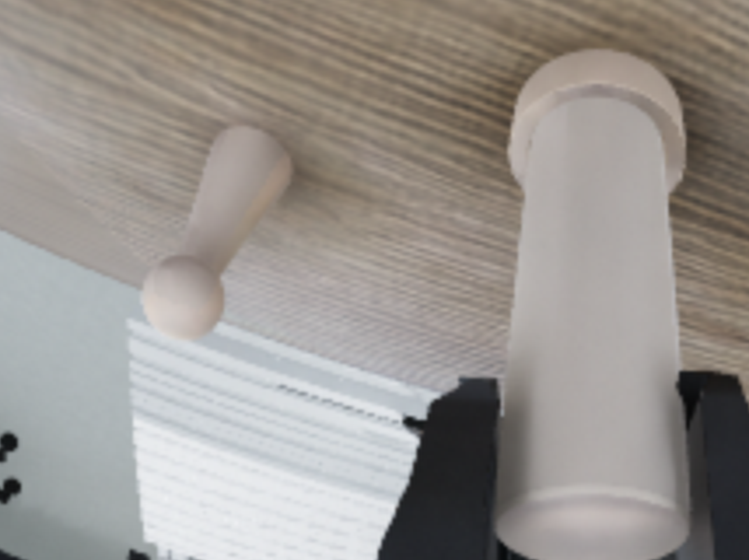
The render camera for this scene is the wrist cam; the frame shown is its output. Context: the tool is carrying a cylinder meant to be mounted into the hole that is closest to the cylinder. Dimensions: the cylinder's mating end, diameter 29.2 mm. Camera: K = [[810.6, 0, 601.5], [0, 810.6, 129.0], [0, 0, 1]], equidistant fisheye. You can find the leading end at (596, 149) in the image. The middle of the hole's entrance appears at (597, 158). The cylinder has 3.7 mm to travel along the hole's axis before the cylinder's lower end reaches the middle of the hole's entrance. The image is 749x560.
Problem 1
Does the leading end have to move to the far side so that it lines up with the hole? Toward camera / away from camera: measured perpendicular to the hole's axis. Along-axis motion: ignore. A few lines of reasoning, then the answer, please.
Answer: Leading end at (596, 149), hole at (597, 158)
Gap along the axis ≈ 3.7 mm
Pushed straight in, it lands at (596, 139)
Its miss has a component of 19.6 px to the near side
Scale that way ≈ 3.51 px/mm
Offset = 19.6 / 3.51 = 5.6 mm
Answer: Yes
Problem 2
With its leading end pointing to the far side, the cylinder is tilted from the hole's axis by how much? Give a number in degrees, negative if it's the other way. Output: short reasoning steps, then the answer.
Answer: Leading end at (596, 149)
50 mm back along its center line: (594, 329)
If it were straight, that would be at (593, 323)
The difference has a component of 6.6 px to the far side
At about 3.65 px/mm, that's 6.6 / 3.65 = 1.8 mm
Its tail end leans asin(1.8 / 50) = 2° that way, so its leading end points to the near side
Answer: -2
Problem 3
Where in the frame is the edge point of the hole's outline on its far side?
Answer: (596, 210)
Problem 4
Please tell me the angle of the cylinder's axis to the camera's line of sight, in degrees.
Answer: 39 deg
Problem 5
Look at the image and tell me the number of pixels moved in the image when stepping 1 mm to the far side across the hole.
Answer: 3.4
